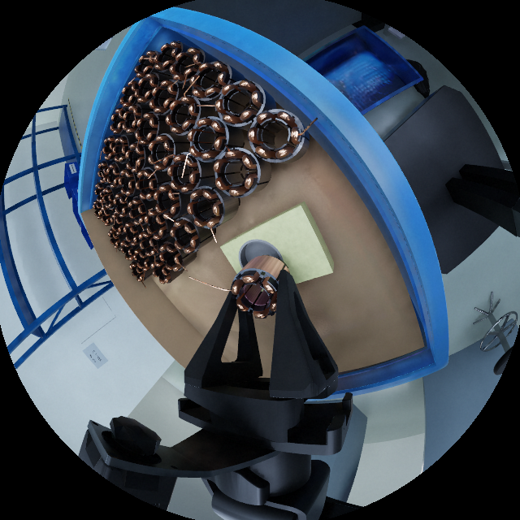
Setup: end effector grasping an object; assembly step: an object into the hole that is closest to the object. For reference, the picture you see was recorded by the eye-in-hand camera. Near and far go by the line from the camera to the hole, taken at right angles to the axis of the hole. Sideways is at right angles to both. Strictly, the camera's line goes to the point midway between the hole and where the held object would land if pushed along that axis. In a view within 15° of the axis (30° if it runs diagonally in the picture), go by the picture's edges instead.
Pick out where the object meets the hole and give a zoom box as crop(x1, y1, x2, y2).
crop(230, 210, 350, 330)
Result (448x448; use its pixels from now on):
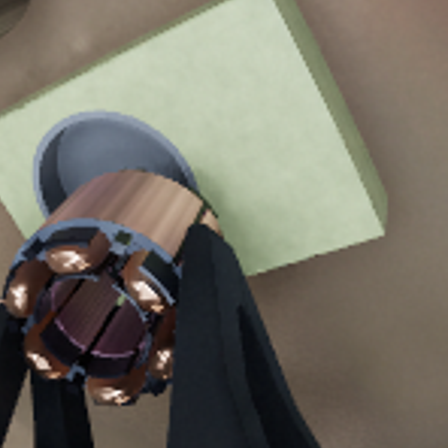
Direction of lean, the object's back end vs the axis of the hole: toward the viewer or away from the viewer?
toward
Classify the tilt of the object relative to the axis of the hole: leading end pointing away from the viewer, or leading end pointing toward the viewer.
away
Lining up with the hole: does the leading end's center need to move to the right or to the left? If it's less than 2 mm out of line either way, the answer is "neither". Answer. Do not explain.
left
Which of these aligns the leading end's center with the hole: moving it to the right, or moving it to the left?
left
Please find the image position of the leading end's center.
(146, 244)
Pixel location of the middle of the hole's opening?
(112, 195)
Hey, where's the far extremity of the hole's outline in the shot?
(78, 246)
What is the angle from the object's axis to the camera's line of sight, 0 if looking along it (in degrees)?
32
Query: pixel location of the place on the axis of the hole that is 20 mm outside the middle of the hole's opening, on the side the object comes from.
(77, 239)
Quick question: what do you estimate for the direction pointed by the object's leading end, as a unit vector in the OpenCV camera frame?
[0.33, -0.37, 0.87]
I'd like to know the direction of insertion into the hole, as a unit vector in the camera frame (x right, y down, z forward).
[0.38, -0.46, 0.80]
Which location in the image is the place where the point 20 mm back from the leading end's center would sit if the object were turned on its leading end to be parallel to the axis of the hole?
(110, 298)
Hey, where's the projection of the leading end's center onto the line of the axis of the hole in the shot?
(87, 226)
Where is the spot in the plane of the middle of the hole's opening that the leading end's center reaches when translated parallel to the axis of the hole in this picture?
(167, 210)
